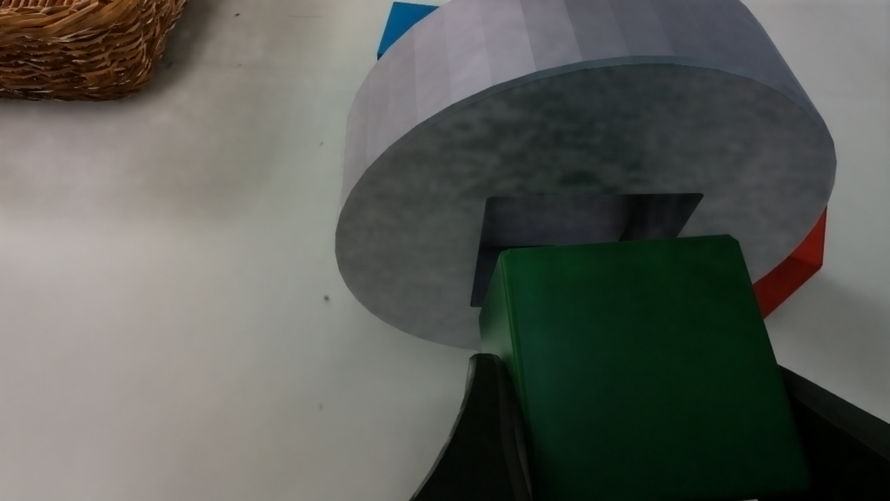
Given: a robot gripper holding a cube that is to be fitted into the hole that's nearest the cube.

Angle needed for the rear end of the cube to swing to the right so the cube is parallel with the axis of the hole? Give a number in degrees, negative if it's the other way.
2.1
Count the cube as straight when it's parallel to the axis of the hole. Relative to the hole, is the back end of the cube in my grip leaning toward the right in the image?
No
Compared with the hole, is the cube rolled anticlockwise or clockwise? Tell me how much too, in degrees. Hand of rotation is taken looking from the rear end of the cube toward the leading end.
Anticlockwise, 1.1 deg
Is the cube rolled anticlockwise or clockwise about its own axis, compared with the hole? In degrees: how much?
Anticlockwise, 1.1 deg
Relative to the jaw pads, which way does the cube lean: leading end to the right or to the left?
Left
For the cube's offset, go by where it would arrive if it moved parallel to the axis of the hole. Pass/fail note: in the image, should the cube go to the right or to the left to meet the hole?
To the left
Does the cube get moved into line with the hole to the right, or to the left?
left
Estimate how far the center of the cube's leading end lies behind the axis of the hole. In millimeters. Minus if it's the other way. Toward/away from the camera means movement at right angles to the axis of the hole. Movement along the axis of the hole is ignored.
-10.1
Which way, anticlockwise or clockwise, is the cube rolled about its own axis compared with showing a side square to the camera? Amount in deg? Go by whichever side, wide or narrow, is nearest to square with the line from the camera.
Clockwise, 18.9 deg
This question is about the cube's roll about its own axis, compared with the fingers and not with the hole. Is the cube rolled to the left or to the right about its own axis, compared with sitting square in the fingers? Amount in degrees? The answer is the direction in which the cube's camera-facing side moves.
Left, 0.9 deg
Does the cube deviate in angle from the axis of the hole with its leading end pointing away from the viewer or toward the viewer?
Toward
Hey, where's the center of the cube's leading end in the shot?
(586, 280)
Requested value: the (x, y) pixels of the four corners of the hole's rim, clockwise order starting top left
(486, 196), (705, 192), (634, 302), (469, 307)
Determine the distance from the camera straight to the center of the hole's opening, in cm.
15.3 cm
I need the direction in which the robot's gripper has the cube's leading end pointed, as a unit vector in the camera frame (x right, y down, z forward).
[-0.09, -0.92, 0.38]
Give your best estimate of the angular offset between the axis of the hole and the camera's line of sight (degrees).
58.1 deg
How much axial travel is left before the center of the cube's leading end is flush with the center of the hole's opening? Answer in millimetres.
13.5 mm
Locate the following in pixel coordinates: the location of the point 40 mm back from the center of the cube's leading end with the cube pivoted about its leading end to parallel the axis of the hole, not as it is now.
(627, 448)
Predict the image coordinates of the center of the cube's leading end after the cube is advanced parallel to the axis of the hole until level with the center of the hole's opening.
(576, 235)
